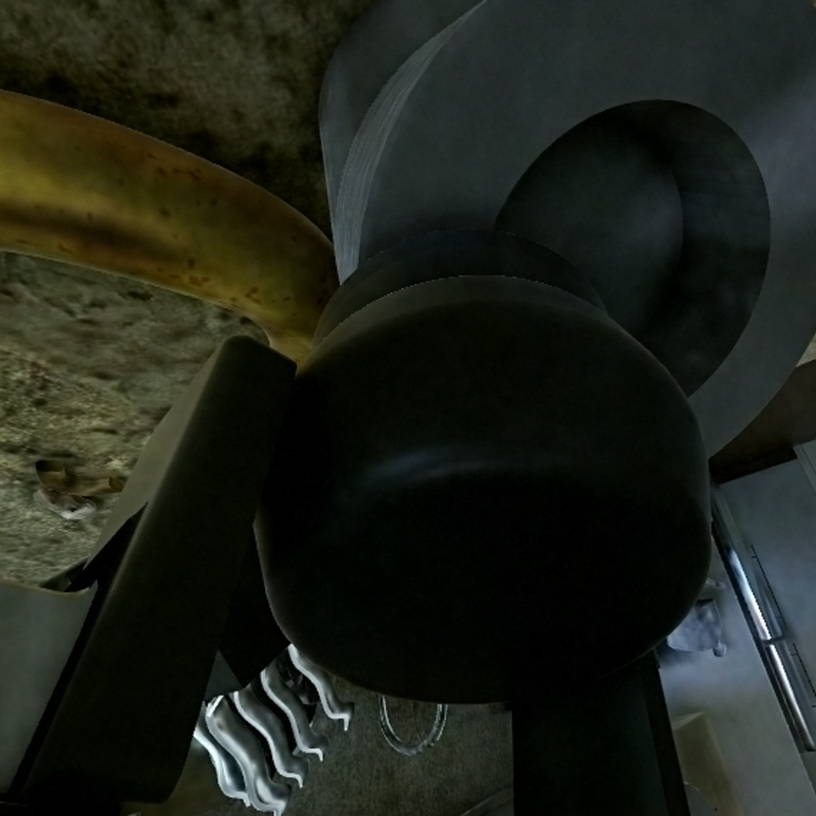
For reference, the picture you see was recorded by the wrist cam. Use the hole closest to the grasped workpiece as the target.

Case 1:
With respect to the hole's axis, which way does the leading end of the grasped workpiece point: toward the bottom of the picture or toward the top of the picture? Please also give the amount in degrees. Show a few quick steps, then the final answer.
Leading end at (464, 380)
30 mm back along its center line: (481, 523)
If it were straight, that would be at (538, 477)
The difference has a component of 44.1 px toward the bottom of the picture
At about 7.14 px/mm, that's 44.1 / 7.14 = 6.2 mm
Its rear end leans asin(6.2 / 30) = 12° that way, so its leading end points toward the top of the picture
Answer: 12 degrees up

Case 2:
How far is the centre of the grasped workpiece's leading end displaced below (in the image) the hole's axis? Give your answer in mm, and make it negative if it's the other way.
10.1
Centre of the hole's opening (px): (630, 291)
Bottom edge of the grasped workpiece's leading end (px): (461, 485)
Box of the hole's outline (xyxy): [477, 101, 770, 435]
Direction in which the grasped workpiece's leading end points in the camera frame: [-0.06, -0.66, 0.75]
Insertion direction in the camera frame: [-0.27, -0.48, 0.84]
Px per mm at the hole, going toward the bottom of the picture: 5.8
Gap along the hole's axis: 7.6 mm
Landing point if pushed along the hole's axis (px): (451, 363)
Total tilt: 17 degrees
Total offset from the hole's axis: 34.3 mm
